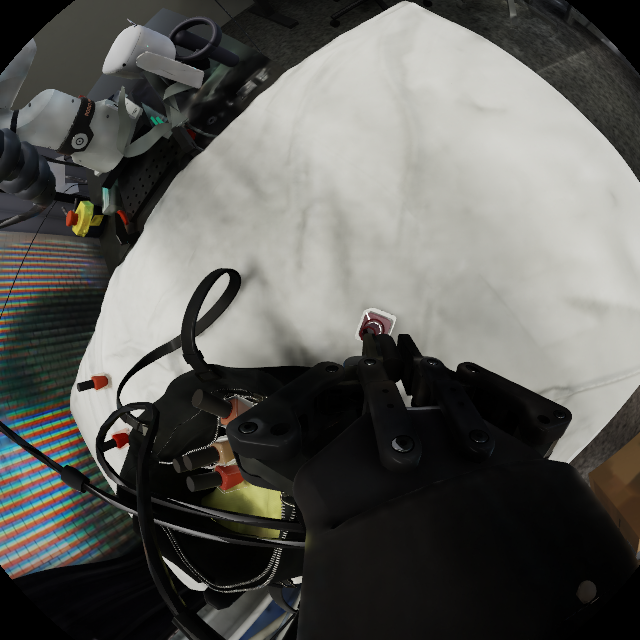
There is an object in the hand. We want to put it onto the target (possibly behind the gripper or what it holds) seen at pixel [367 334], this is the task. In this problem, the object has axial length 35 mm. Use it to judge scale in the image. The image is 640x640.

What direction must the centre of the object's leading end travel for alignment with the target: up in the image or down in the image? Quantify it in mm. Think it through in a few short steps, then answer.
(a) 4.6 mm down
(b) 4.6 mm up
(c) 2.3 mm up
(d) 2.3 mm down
Leading end at [382, 345], target at [367, 334]
Gap along the axis ≈ 14.4 mm
Pushed straight on, it lands at [384, 341]
Its miss has a component of 6.4 px down in the image
Scale that way ≈ 1.39 px/mm
Offset = 6.4 / 1.39 = 4.6 mm
Answer: b
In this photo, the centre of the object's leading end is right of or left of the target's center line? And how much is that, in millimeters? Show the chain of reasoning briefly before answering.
Leading end at [382, 345], target at [367, 334]
Gap along the axis ≈ 14.4 mm
Pushed straight on, it lands at [384, 341]
Its miss has a component of 16.6 px right
Scale that way ≈ 1.38 px/mm
Offset = 16.6 / 1.38 = 12.0 mm
Answer: 12.0 mm right
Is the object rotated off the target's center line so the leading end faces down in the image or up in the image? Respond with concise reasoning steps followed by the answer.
Leading end at [382, 345]
30 mm back along its center line: [389, 367]
If it were straight, that would be at [376, 354]
The difference has a component of 13.7 px down in the image
At about 1.74 px/mm, that's 13.7 / 1.74 = 7.9 mm
Its back end leans asin(7.9 / 30) = 15° that way, so its leading end points up in the image
Answer: Up
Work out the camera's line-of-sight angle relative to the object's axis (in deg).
27
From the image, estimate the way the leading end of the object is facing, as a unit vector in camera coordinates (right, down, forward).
[0.06, -0.34, 0.94]
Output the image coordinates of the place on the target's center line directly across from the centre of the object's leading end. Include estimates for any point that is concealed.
[364, 337]
